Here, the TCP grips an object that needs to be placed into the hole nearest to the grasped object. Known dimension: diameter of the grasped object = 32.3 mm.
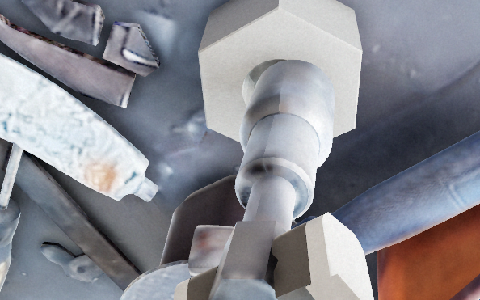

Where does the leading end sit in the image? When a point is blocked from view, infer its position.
[294, 96]
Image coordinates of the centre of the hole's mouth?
[279, 92]
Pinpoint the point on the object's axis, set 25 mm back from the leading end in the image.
[288, 126]
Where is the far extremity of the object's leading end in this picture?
[292, 131]
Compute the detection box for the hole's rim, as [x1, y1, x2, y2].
[242, 59, 317, 122]
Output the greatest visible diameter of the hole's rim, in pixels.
75 px
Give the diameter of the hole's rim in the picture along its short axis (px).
63 px
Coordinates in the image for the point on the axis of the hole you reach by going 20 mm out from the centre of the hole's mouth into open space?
[278, 118]
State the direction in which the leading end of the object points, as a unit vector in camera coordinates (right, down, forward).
[0.17, -0.50, 0.85]
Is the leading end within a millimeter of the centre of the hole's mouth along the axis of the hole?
no
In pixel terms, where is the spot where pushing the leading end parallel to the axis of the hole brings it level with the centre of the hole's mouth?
[294, 74]
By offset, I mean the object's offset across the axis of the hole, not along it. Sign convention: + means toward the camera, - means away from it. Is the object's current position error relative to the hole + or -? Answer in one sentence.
The error is +.
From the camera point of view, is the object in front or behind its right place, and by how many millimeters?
In front, 9.5 mm
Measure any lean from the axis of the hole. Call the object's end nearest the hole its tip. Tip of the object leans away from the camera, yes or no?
Yes
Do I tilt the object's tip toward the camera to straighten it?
Yes.
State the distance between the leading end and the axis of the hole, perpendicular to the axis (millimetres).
11.4 mm
